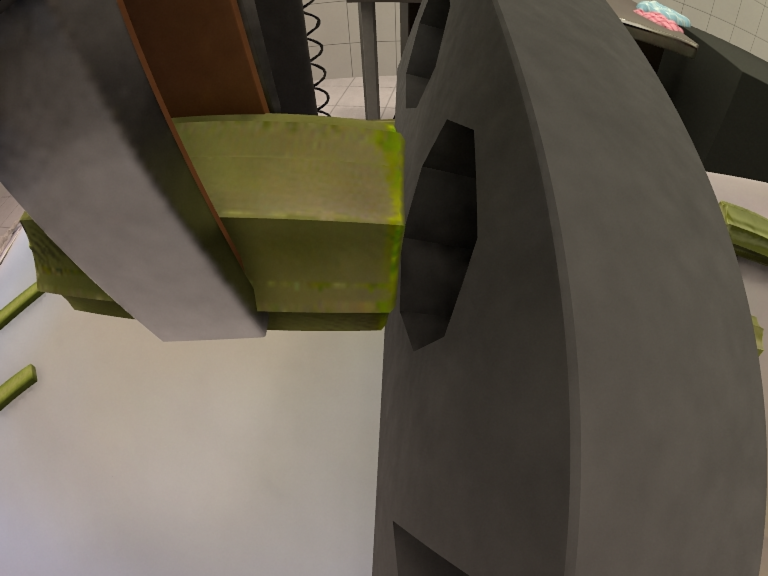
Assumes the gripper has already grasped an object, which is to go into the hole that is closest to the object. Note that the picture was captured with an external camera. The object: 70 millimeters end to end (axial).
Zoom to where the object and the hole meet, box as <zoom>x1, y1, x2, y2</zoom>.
<zoom>120, 20, 540, 440</zoom>
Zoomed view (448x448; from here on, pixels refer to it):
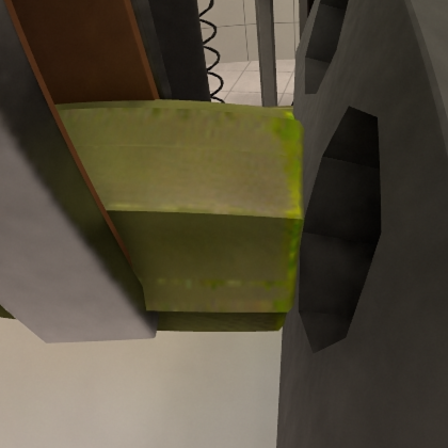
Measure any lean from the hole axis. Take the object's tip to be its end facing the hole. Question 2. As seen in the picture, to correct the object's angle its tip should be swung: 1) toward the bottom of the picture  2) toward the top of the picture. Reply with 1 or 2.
1
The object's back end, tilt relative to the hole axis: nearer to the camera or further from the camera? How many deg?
Further, 5°
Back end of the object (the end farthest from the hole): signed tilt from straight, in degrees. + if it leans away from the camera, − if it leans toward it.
5°
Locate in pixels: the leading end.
[290, 219]
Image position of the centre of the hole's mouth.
[330, 226]
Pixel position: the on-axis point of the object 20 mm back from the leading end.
[177, 213]
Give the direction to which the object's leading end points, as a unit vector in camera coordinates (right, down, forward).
[0.99, 0.05, 0.10]
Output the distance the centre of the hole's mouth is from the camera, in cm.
7.7 cm
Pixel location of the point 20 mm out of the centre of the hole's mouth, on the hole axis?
[221, 208]
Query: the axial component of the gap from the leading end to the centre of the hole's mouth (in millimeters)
7.7 mm
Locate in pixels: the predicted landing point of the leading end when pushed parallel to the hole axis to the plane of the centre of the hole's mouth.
[330, 226]
